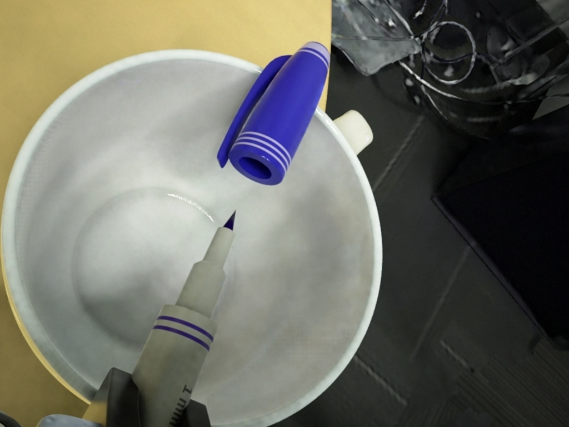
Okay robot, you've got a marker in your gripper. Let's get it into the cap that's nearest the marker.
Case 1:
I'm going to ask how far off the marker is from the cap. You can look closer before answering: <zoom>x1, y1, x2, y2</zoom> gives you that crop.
<zoom>170, 150, 350, 330</zoom>
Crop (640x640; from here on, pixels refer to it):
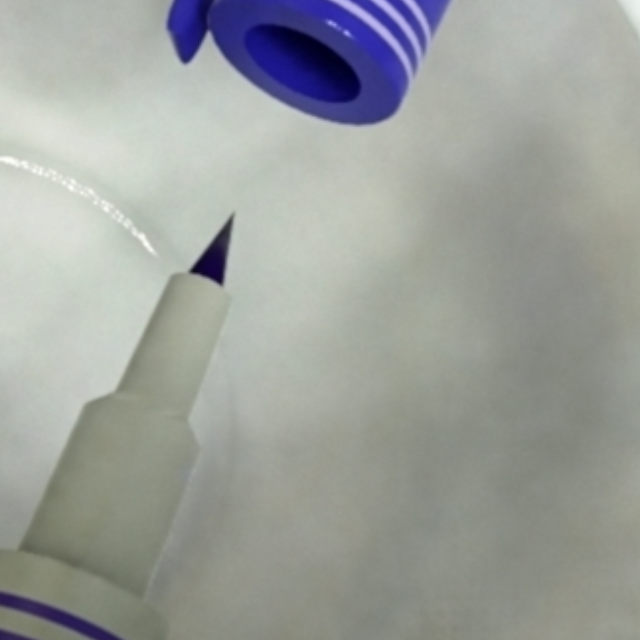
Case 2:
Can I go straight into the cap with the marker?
Not yet. Tilt the marker's tail end 4.4° left and 5.1° away from the camera, pivoting on its leading end. Then slide it straight in.
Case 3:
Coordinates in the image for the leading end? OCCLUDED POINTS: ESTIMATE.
(235, 210)
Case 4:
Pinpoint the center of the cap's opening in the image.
(302, 64)
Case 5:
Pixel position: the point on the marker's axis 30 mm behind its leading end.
(97, 536)
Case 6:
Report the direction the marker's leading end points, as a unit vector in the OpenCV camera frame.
[0.31, -0.83, 0.47]
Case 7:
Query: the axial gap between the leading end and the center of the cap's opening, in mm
14.1 mm
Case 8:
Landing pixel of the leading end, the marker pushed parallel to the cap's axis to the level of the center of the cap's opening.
(306, 75)
